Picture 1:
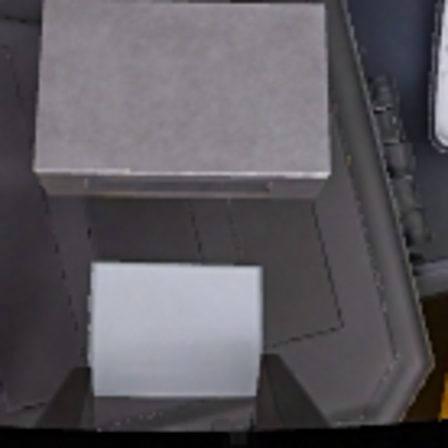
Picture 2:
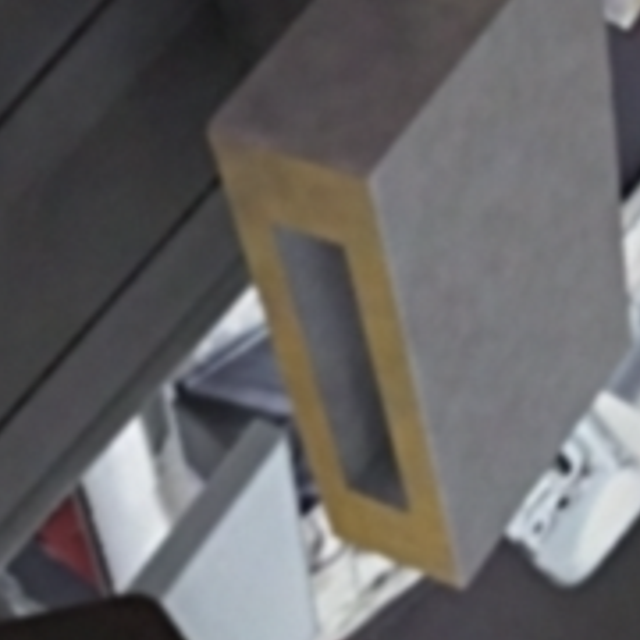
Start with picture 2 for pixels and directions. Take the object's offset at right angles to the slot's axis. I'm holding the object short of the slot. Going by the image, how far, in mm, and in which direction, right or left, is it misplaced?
3.8 mm, right
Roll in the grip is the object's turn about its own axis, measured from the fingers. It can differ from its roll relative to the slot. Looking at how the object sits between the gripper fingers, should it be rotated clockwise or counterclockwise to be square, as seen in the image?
Counterclockwise
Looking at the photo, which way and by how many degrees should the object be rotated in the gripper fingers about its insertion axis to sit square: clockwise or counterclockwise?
counterclockwise, 7°
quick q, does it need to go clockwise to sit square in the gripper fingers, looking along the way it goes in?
no
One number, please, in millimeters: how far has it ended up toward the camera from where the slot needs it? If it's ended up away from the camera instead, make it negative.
+2.4 mm
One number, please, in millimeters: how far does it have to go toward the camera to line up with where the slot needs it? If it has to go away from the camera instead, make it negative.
-2.4 mm
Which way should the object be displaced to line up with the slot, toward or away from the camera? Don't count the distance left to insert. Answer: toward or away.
away
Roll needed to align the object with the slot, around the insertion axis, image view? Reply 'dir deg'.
ccw 8
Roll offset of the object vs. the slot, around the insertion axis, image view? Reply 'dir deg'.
cw 8
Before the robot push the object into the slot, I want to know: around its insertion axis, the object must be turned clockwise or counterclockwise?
Counterclockwise
